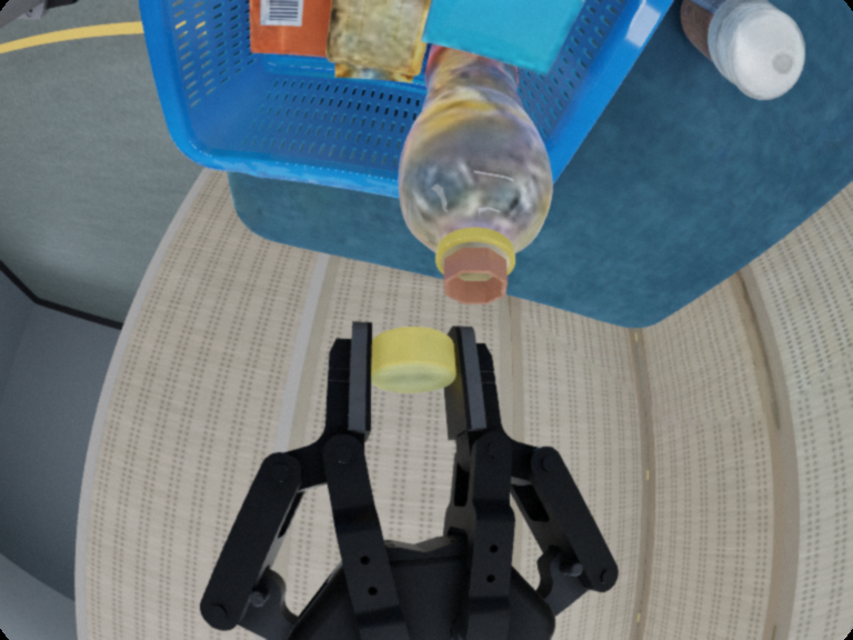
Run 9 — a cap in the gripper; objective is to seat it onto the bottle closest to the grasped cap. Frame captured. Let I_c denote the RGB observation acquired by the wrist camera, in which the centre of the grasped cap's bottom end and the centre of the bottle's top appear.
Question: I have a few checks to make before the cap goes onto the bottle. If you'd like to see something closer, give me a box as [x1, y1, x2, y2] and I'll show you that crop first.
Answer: [250, 140, 540, 430]
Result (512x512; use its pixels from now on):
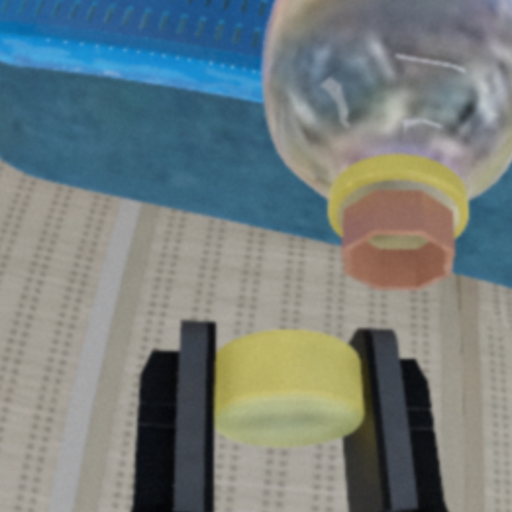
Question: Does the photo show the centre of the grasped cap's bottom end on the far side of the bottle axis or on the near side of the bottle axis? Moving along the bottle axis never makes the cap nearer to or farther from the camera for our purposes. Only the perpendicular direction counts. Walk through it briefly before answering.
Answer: Leading end at (285, 360), bottle at (398, 262)
Gap along the axis ≈ 20.0 mm
Pushed straight on, it lands at (294, 274)
Its miss has a component of 18.1 px to the far side
Scale that way ≈ 2.54 px/mm
Offset = 18.1 / 2.54 = 7.1 mm
Answer: Far side
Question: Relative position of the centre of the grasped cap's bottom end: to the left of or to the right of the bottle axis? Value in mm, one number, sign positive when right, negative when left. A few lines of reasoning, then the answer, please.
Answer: Leading end at (285, 360), bottle at (398, 262)
Gap along the axis ≈ 20.0 mm
Pushed straight on, it lands at (294, 274)
Its miss has a component of 103.1 px left
Scale that way ≈ 4.83 px/mm
Offset = 103.1 / 4.83 = 21.3 mm
Answer: -21.3
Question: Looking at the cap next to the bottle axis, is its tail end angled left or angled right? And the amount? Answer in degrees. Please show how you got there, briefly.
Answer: Leading end at (285, 360)
10 mm back along its center line: (286, 408)
If it were straight, that would be at (280, 408)
The difference has a component of 6.1 px right
At about 5.2 px/mm, that's 6.1 / 5.2 = 1.2 mm
Its tail end leans asin(1.2 / 10) = 7° that way, so its leading end points left
Answer: Right, 7°
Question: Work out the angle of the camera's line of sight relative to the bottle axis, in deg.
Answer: 58°
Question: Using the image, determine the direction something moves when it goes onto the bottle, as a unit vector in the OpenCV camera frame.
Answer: [0.08, -0.89, 0.46]
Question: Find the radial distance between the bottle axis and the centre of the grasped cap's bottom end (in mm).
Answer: 22.5 mm
